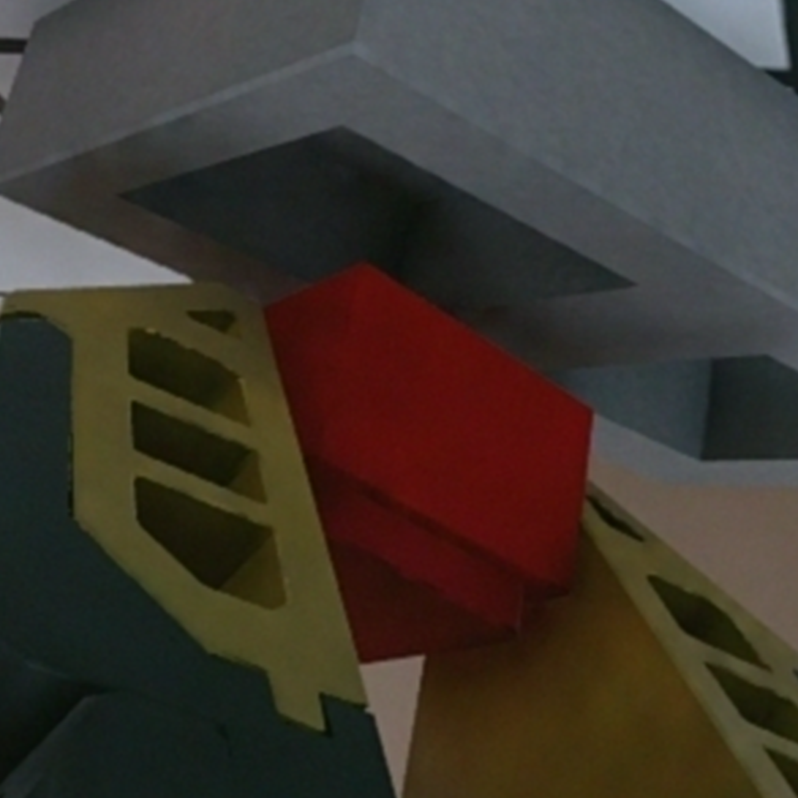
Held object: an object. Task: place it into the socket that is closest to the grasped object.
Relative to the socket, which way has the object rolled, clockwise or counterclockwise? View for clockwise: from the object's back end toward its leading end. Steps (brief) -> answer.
Across its leading end, its midline runs from (261, 306) to (486, 441)
Matched to the socket, that would run from (263, 305) to (484, 442)
So it's rolled about 2° counterclockwise
So: counterclockwise
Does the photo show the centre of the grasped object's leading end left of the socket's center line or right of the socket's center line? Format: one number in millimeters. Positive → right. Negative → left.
3.9
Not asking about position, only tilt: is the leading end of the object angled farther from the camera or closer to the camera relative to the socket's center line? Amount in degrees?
farther, 13 degrees
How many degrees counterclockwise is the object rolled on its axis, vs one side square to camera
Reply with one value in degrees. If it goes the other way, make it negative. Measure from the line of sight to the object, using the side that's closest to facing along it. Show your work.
Across its leading end, its midline runs from (261, 306) to (486, 441)
Square to the camera, that would run from (230, 344) to (529, 411)
So it's rolled about 36° clockwise
So: -36
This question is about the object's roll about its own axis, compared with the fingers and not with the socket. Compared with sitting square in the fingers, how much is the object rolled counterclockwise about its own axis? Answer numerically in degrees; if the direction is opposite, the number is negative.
-8
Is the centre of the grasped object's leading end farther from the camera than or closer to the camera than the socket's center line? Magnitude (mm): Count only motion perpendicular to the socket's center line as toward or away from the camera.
farther, 14.8 mm
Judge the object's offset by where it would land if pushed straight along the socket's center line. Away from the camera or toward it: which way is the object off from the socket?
away
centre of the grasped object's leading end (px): (379, 377)
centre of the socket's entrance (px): (370, 239)
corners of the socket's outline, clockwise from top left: (114, 195), (342, 124), (641, 286), (389, 320)
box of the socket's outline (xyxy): [114, 124, 641, 320]
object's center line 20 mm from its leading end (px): (338, 564)
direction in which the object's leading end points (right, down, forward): [0.19, -0.78, 0.59]
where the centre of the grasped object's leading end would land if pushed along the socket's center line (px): (397, 292)
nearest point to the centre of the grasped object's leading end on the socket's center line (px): (349, 331)
